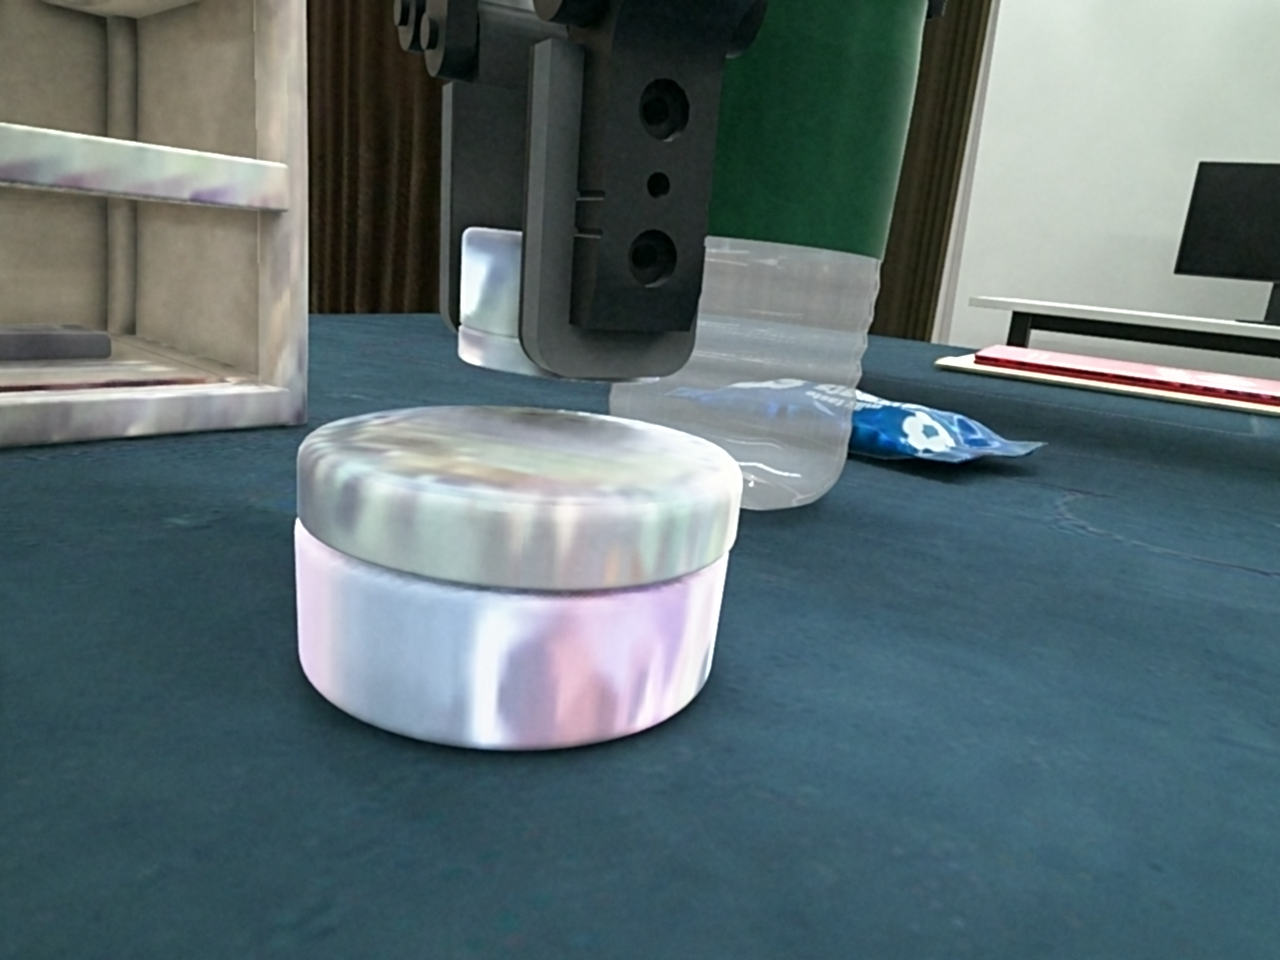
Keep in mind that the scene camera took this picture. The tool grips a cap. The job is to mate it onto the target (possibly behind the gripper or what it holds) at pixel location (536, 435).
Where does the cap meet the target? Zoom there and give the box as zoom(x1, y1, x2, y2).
zoom(180, 200, 860, 880)
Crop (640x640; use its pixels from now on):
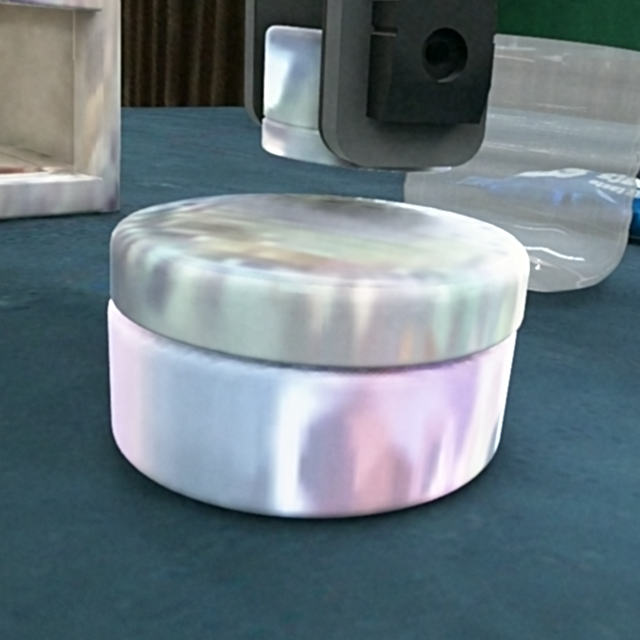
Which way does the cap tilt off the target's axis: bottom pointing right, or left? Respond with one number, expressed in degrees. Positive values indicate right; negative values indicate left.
0
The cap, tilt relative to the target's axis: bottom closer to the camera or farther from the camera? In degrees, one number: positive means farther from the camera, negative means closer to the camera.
0
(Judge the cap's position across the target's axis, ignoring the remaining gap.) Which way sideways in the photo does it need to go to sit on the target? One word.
left
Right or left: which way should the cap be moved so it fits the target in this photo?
left
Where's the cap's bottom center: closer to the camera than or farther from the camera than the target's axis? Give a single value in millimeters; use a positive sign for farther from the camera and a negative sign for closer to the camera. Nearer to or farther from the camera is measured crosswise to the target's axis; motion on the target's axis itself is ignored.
10.1
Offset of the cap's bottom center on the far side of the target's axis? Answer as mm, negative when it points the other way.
10.1
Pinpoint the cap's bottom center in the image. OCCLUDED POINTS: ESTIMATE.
(357, 160)
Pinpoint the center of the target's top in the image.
(335, 221)
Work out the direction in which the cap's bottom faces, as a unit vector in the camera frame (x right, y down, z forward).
[-0.09, 0.96, 0.25]
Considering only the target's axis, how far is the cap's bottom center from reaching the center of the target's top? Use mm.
7.8 mm
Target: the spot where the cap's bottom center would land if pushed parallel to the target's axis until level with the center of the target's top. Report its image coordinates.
(354, 209)
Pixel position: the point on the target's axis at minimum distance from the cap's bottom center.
(338, 168)
